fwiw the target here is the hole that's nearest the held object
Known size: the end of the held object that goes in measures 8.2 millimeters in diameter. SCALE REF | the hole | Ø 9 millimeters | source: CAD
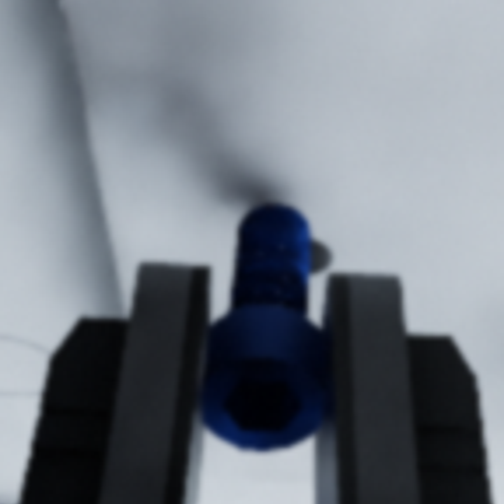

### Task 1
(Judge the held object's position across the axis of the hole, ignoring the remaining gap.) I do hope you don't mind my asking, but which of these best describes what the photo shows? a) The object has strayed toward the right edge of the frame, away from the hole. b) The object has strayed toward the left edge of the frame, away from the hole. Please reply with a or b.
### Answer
b

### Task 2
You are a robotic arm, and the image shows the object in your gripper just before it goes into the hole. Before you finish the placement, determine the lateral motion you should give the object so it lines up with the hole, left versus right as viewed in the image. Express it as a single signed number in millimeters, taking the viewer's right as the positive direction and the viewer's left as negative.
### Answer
+2.6 mm

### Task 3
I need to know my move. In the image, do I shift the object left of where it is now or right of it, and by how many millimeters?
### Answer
Right of it, 2.6 mm

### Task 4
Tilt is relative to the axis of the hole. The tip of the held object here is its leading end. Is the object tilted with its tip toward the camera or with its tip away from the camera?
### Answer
It's tilted 20° with its tip away from the camera.

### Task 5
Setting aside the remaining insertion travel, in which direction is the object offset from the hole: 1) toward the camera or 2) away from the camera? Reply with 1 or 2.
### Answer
1
